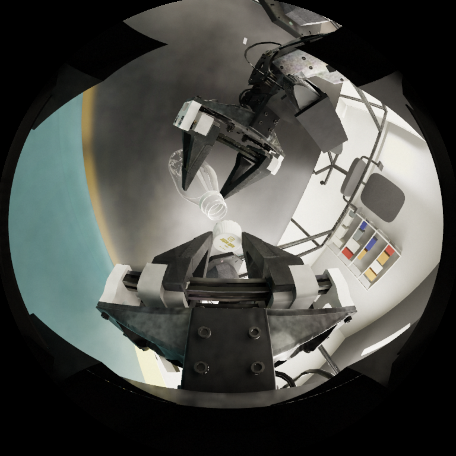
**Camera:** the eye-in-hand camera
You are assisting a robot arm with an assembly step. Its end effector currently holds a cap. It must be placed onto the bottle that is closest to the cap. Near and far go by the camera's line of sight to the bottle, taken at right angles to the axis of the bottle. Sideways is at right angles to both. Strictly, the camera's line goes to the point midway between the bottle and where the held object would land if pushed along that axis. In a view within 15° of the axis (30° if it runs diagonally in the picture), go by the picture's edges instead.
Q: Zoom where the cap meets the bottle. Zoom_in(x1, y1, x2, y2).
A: zoom_in(170, 170, 270, 270)
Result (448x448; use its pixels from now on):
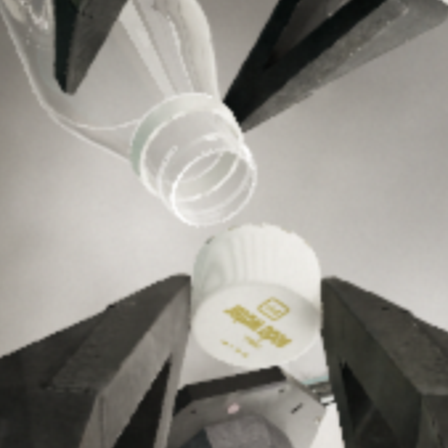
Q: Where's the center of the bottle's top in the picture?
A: (214, 188)
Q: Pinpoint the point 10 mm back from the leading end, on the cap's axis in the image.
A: (256, 301)
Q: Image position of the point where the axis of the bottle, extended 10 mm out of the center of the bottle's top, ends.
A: (230, 210)
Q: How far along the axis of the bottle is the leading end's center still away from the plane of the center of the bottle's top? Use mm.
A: 24.8 mm
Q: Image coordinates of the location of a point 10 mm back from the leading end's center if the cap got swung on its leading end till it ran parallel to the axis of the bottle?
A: (274, 299)
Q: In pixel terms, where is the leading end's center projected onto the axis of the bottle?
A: (256, 247)
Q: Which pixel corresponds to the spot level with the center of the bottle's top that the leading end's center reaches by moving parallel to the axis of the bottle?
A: (215, 211)
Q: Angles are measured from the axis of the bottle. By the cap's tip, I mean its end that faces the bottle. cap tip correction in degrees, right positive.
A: -23
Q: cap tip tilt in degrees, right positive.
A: 23
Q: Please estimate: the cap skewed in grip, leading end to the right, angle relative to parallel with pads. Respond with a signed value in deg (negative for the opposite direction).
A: 0
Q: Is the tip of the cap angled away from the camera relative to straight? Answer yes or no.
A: yes
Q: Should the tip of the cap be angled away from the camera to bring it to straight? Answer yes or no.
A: no
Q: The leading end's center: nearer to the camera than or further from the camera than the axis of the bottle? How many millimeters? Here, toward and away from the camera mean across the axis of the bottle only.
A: 7.1 mm further
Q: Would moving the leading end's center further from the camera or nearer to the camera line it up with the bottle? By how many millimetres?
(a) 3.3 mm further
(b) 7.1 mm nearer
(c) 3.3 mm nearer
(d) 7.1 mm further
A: b
